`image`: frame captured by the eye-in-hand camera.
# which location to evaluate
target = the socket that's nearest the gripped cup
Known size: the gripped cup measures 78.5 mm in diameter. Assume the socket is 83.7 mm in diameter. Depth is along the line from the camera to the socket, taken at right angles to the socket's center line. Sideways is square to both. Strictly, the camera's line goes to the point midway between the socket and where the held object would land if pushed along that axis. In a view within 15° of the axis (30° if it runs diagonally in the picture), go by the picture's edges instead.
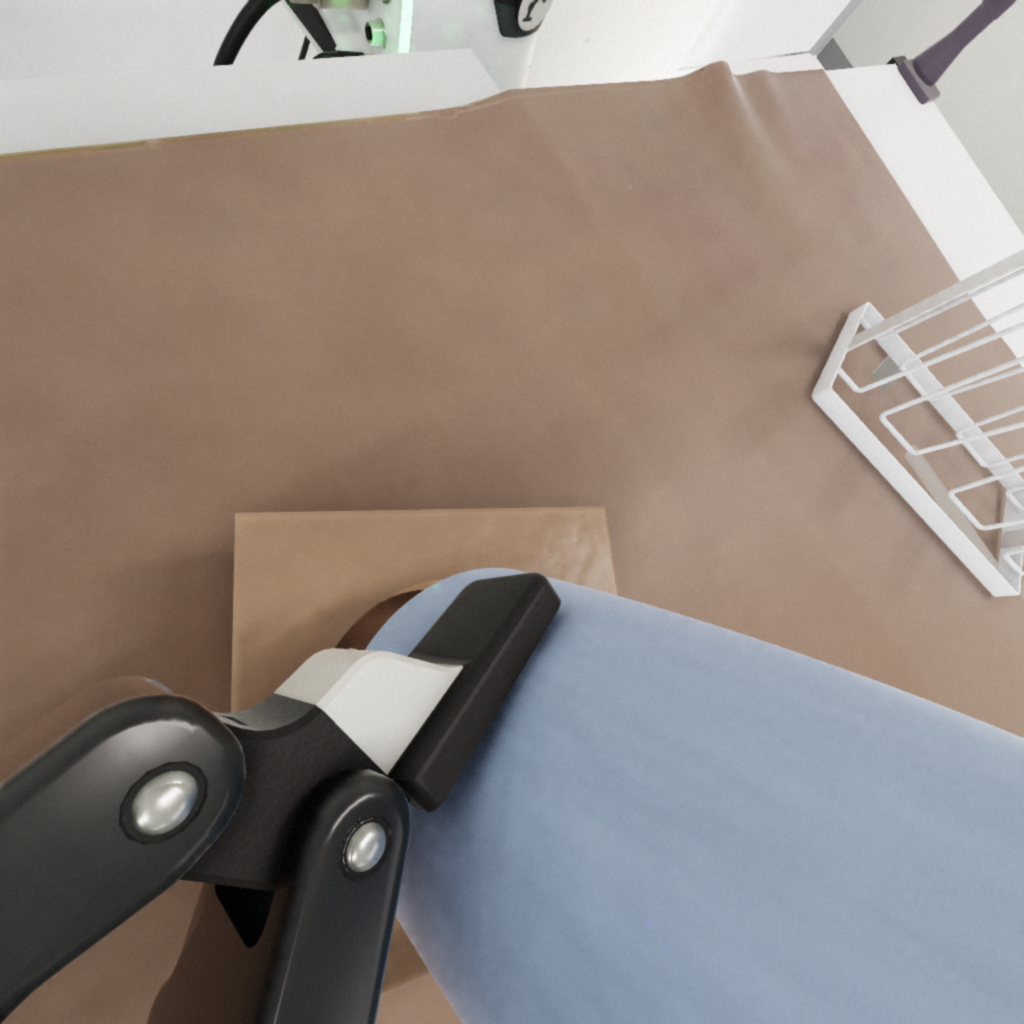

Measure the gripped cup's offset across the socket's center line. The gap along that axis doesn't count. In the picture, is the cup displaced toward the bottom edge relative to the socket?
No

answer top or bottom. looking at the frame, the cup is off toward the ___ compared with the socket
top

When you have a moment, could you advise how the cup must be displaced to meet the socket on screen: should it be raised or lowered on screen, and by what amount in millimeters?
Lowered, 4.1 mm

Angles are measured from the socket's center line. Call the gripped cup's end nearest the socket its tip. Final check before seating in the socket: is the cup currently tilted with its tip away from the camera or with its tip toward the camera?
It is tilted with its tip 16° toward the camera.

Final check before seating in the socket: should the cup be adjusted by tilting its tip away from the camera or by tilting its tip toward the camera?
It should be adjusted by tilting its tip 16° away from the camera.

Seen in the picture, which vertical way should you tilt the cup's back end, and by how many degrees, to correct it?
Up, 4°

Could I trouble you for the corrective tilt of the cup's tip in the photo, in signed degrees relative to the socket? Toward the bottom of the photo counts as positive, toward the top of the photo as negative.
+4°
